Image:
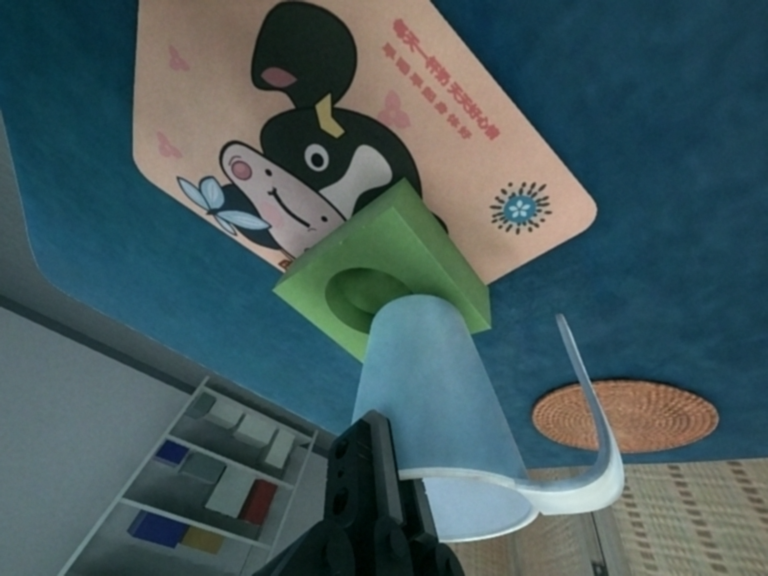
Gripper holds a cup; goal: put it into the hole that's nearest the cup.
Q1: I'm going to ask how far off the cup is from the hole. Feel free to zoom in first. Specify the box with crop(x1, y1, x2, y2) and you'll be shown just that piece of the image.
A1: crop(270, 186, 660, 576)
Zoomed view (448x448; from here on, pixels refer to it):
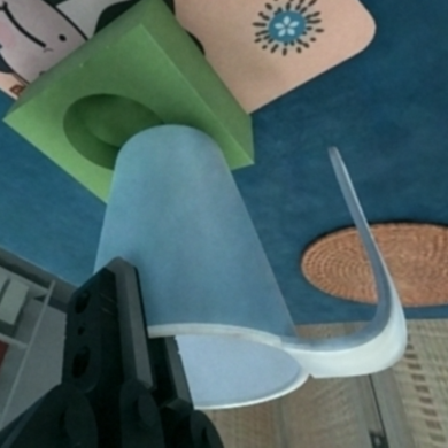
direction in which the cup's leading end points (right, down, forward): [0.03, -0.59, 0.81]
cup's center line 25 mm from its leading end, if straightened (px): (162, 199)

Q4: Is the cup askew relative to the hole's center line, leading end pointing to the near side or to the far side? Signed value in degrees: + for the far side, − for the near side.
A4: +9

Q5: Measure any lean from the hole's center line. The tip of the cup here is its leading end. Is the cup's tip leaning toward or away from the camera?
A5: It's leaning away from the camera.
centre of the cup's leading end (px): (169, 163)
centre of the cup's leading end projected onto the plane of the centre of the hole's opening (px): (170, 154)
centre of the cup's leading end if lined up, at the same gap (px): (113, 146)

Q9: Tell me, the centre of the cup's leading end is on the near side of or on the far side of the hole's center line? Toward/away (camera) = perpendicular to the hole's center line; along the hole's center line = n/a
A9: far side

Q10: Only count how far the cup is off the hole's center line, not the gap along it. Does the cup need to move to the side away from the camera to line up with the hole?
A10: No
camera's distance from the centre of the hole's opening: 19.7 cm
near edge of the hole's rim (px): (122, 96)
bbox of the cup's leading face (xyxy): [118, 122, 220, 197]
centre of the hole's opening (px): (116, 137)
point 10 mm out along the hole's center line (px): (111, 149)
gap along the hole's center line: 7.1 mm
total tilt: 13°
